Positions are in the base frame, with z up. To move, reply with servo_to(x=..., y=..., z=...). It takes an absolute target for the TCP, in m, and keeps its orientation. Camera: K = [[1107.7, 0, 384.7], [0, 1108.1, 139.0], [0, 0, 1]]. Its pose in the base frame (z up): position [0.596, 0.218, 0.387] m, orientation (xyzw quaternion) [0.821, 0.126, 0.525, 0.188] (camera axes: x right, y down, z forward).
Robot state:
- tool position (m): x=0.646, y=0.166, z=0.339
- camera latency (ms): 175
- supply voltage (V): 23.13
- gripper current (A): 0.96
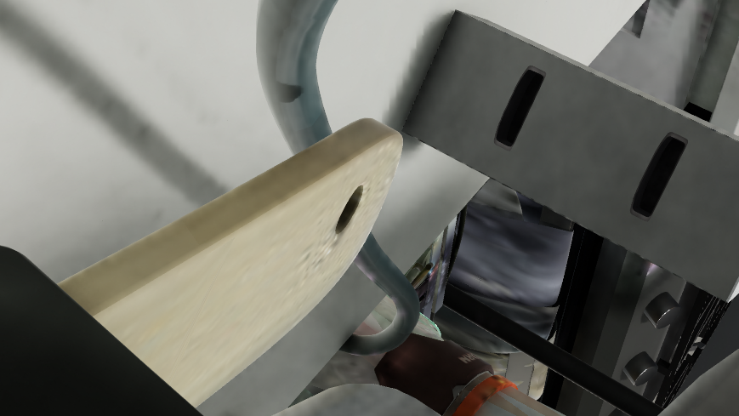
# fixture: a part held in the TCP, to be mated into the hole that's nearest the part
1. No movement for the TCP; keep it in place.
servo_to(x=0.646, y=0.166, z=0.339)
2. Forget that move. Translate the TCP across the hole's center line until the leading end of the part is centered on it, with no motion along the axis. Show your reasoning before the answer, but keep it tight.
Now at x=0.646, y=0.166, z=0.339
Move by x=0.000, y=-0.003, z=0.001
x: 0.646 + 0.000 = 0.646
y: 0.166 - 0.003 = 0.163
z: 0.339 + 0.001 = 0.340
Answer: servo_to(x=0.646, y=0.163, z=0.340)
